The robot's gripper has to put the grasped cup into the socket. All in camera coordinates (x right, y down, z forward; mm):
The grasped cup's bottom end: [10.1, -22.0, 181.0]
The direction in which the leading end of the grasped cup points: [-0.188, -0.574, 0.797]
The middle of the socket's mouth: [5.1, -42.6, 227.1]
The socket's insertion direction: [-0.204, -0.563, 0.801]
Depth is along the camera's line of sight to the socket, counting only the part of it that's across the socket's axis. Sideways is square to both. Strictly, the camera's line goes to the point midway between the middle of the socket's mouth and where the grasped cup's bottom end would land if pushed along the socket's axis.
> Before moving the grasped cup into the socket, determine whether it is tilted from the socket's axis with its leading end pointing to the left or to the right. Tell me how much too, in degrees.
1 deg right

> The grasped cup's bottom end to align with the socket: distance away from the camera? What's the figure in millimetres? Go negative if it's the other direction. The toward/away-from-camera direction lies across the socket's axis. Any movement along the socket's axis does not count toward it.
11

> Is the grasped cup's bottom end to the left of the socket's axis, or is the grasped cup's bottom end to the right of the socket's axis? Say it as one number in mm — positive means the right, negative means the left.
0

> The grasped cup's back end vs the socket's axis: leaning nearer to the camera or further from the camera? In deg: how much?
0 deg
